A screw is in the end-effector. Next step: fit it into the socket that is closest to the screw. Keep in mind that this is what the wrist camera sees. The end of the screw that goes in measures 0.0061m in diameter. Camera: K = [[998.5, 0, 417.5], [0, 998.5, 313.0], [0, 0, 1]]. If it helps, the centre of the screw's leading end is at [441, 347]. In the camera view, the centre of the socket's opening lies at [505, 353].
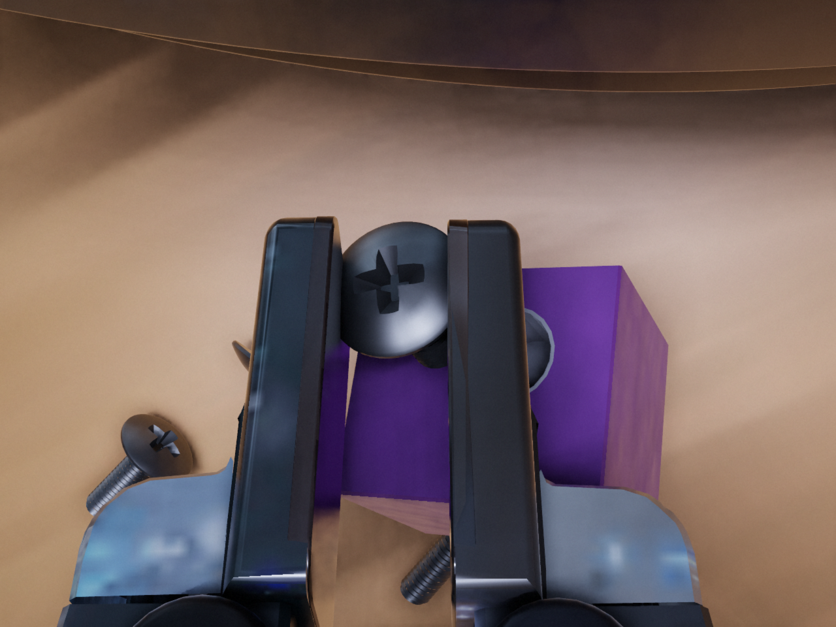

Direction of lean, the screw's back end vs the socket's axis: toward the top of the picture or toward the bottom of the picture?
up

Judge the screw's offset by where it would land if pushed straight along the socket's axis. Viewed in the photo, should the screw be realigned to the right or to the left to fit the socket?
Right

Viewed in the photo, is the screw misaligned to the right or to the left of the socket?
Left

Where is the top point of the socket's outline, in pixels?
[504, 309]

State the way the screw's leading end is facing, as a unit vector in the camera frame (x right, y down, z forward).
[0.31, 0.40, 0.86]

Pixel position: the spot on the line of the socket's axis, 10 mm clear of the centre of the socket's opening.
[474, 323]

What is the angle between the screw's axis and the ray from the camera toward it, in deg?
28°

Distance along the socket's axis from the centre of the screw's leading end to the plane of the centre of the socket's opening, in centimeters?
0.39 cm

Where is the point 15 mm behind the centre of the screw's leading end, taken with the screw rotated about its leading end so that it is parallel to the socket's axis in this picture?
[384, 298]

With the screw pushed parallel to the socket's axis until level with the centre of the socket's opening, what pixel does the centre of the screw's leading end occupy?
[454, 357]

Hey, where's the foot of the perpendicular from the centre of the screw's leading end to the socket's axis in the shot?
[494, 341]

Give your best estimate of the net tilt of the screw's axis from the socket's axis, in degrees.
6°
